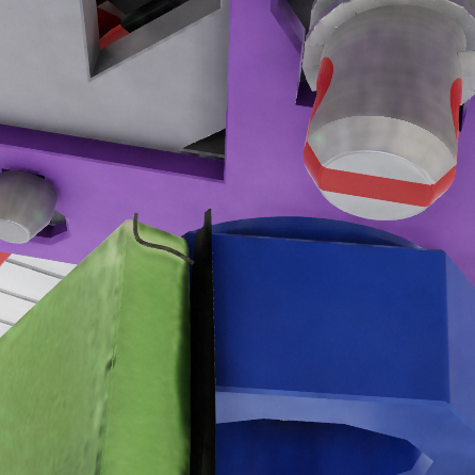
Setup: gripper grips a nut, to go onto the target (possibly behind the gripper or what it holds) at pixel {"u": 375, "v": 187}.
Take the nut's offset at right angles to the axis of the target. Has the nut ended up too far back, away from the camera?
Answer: No

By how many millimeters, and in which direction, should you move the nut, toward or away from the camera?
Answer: 8 mm away from the camera

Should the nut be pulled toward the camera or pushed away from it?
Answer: pushed

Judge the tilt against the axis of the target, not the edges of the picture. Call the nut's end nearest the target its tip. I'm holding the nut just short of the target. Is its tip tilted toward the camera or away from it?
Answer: Toward the camera.

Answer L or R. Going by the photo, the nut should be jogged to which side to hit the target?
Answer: R

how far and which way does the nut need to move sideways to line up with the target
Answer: 6 mm right

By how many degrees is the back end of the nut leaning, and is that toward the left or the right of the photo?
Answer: 6.9°, toward the right.

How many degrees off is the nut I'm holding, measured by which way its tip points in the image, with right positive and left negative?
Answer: -6.9°

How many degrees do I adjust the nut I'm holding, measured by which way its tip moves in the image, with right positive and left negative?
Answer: 6.9°
